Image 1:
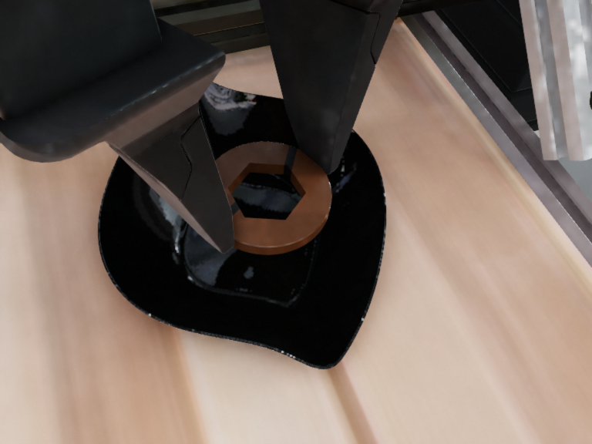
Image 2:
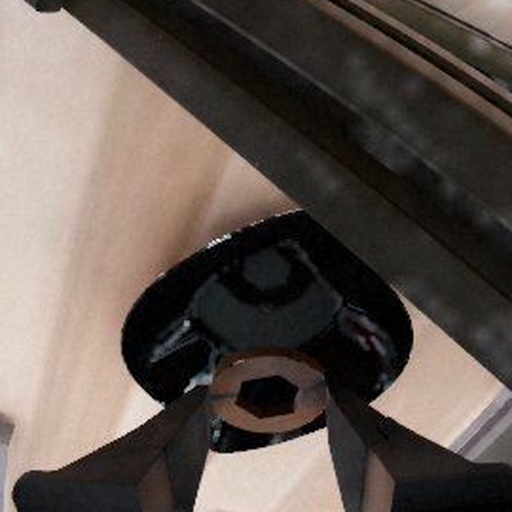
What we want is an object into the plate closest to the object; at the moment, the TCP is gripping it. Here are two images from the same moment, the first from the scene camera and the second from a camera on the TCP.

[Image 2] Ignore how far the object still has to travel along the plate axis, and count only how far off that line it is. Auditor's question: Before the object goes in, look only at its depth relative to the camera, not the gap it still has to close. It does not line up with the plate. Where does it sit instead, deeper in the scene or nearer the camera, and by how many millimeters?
Deeper in the scene, 7.8 mm

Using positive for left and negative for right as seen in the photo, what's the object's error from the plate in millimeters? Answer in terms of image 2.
-0.6 mm

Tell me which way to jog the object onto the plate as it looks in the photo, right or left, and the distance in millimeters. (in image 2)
Left, 0.6 millimeters

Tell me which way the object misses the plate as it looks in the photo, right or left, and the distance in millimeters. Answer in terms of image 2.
Right, 0.6 millimeters
